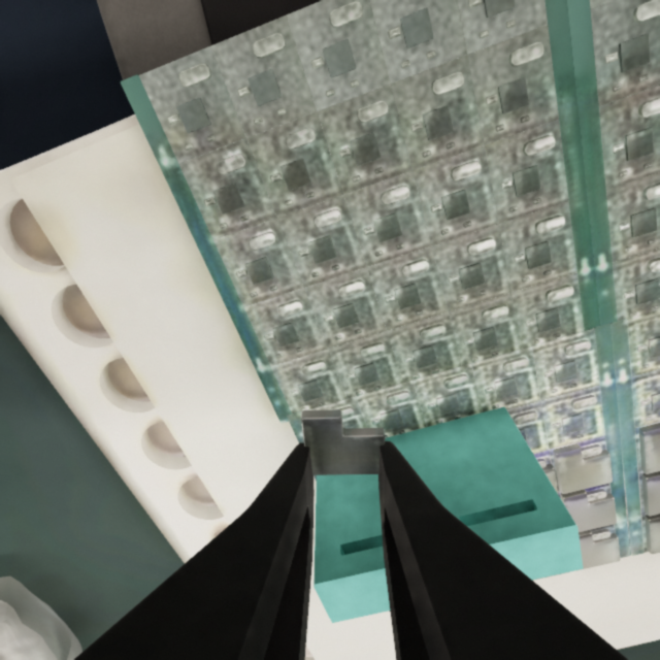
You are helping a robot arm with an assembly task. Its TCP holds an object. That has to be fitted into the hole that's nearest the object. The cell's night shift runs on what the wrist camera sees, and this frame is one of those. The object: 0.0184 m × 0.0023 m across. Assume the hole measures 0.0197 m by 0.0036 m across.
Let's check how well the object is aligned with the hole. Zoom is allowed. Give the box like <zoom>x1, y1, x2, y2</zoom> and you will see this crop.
<zoom>230, 340, 500, 610</zoom>
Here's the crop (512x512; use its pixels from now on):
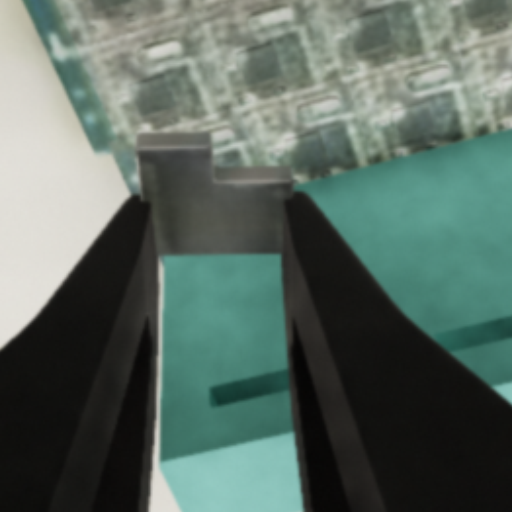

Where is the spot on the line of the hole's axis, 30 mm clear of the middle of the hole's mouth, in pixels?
(213, 225)

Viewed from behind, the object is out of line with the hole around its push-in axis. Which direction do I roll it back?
Counterclockwise

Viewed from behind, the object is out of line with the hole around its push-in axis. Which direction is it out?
Clockwise

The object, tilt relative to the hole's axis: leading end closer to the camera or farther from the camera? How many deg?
14° farther

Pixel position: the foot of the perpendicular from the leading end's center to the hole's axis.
(218, 239)

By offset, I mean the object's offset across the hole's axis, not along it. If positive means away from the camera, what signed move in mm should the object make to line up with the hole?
+1.7 mm

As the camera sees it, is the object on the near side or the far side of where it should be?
the near side

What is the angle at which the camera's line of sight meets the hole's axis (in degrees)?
41

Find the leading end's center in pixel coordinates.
(219, 248)

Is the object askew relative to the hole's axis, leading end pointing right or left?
Left

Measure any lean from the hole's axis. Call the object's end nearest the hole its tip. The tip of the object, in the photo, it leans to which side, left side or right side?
left

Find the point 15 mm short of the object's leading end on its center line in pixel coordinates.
(215, 169)

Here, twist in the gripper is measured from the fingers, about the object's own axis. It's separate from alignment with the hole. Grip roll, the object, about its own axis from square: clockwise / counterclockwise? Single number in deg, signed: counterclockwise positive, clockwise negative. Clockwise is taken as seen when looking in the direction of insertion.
0

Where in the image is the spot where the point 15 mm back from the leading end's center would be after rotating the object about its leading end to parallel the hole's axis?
(183, 157)

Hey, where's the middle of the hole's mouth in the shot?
(275, 382)

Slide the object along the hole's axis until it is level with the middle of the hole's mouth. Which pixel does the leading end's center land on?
(277, 392)

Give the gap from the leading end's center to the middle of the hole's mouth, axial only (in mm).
27.6
